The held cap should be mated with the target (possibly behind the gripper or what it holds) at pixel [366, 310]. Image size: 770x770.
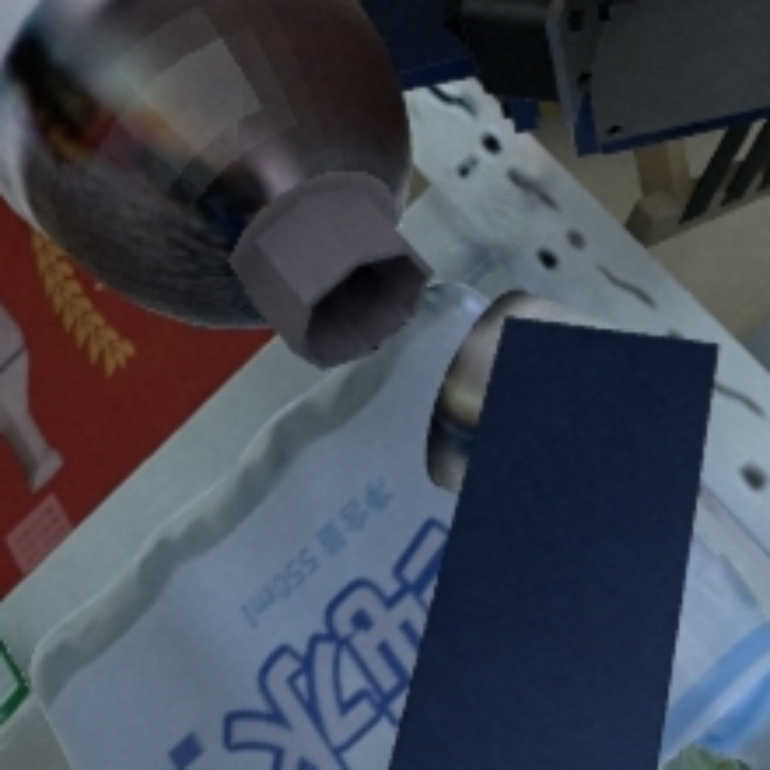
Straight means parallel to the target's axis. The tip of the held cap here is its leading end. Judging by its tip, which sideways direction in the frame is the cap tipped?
Left
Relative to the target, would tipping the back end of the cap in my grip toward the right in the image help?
No
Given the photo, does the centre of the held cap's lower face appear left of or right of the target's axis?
Right
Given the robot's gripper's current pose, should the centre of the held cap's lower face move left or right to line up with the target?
Left
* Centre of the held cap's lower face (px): (484, 389)
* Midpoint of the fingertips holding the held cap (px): (616, 400)
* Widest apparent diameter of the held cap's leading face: 214 px
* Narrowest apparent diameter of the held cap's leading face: 76 px
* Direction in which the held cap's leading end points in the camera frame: [-0.87, -0.37, 0.33]
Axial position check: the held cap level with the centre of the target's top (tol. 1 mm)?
No
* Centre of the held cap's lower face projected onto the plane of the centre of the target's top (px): (393, 283)
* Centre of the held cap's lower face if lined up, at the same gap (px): (454, 418)
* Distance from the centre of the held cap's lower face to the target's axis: 0.006 m
